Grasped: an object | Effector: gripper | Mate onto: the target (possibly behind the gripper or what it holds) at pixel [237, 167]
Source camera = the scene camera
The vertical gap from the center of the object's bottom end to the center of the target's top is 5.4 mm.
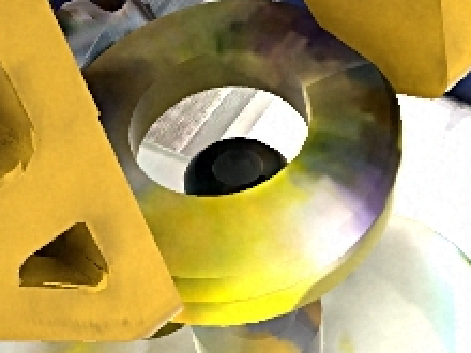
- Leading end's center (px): (229, 153)
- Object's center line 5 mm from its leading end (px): (223, 120)
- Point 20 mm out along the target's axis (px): (221, 17)
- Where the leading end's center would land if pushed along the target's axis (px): (233, 191)
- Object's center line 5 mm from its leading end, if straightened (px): (225, 116)

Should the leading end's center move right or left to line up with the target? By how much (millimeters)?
Right, 0.6 mm

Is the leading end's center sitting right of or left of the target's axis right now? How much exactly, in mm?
Left, 0.6 mm

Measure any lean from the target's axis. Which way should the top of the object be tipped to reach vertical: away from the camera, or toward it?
away

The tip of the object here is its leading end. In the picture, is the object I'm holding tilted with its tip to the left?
No

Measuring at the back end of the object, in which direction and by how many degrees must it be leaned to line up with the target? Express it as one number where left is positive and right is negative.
-3°

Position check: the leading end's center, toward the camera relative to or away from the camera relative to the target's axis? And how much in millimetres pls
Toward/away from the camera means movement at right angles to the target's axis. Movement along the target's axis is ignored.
Toward, 3.3 mm

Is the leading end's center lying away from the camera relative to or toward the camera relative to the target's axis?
Toward
